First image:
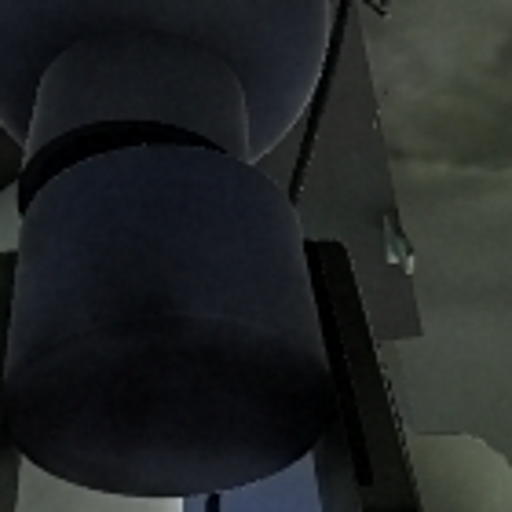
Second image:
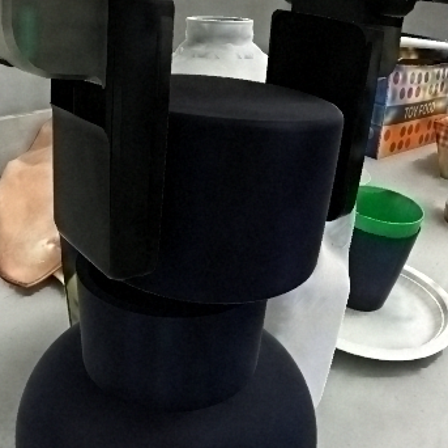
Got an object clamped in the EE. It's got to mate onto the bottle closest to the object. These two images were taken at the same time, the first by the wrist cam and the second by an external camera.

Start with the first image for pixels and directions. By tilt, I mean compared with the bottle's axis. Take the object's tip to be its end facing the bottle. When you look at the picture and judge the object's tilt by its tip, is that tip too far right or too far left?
The tip is too far left.
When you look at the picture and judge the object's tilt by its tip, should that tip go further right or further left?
The tip should go further right.
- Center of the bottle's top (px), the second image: [173, 259]
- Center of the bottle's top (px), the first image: [134, 206]
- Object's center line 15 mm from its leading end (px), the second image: [209, 163]
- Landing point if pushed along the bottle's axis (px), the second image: [200, 260]
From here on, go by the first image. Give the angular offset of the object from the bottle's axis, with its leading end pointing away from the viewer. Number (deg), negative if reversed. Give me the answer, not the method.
0
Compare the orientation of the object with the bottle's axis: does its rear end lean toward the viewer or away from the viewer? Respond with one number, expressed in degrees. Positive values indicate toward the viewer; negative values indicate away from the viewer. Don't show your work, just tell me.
0
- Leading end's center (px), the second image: [201, 242]
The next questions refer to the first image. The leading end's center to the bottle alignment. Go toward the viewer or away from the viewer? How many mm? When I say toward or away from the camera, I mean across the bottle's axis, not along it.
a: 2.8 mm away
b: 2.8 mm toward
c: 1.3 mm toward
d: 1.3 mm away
b
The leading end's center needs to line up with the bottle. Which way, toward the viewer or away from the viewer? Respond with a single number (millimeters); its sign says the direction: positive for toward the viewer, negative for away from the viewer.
2.8
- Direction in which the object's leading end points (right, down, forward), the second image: [-0.03, 0.89, 0.46]
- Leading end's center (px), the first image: [159, 240]
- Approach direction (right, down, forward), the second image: [0.02, 0.88, 0.48]
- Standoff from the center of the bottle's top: 3.8 mm
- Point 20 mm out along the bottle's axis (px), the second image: [176, 156]
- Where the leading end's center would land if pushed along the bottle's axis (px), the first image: [160, 220]
